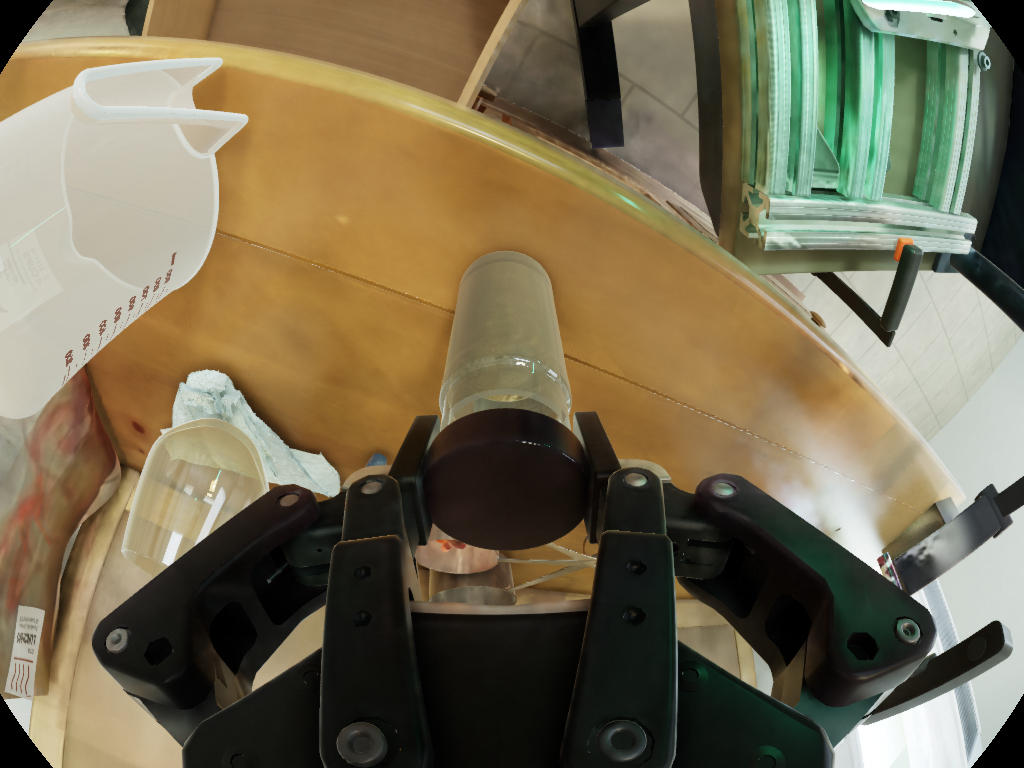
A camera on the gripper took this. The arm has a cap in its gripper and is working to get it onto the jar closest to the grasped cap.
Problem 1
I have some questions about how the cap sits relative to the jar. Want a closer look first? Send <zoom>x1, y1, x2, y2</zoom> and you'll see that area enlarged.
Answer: <zoom>430, 360, 660, 590</zoom>
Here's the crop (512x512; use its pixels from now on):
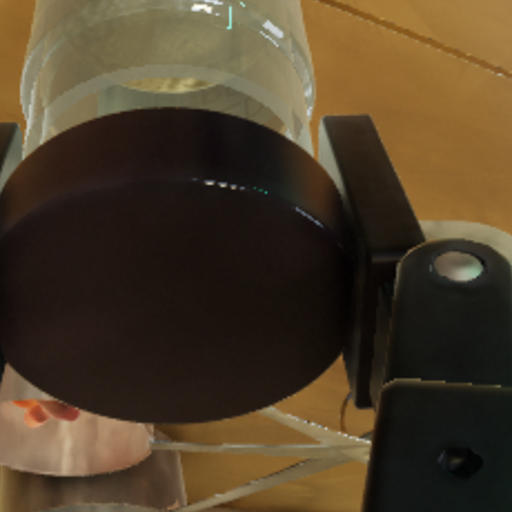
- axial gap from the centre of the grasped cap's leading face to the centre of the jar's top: 12.5 mm
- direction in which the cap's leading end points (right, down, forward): [-0.01, -0.55, 0.83]
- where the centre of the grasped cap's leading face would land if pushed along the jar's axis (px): (169, 171)
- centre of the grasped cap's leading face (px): (170, 248)
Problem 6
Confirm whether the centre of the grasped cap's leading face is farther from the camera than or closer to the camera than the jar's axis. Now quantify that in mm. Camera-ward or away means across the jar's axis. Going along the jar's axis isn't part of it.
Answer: 0.0 mm
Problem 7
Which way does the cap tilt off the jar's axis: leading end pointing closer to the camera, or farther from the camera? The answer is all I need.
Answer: farther
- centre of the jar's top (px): (168, 171)
